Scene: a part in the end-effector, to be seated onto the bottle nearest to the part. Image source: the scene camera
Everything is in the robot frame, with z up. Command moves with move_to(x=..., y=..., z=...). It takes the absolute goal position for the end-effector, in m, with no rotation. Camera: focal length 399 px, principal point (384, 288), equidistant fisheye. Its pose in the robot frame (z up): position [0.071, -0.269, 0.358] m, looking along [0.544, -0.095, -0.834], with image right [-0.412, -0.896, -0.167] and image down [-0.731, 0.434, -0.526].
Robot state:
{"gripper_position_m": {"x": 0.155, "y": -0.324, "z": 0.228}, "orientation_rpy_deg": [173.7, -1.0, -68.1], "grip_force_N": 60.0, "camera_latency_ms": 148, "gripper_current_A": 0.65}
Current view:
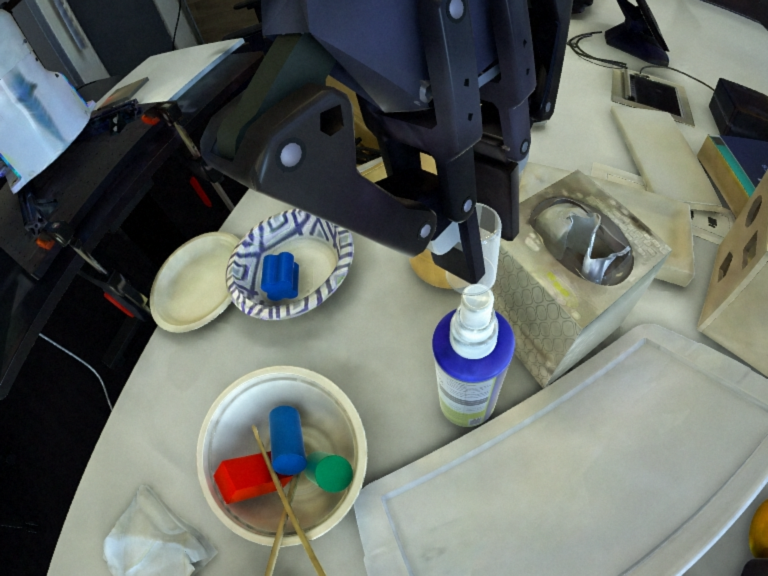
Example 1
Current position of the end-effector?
{"x": 0.155, "y": -0.324, "z": 0.228}
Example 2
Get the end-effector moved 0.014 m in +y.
move_to(x=0.155, y=-0.310, z=0.228)
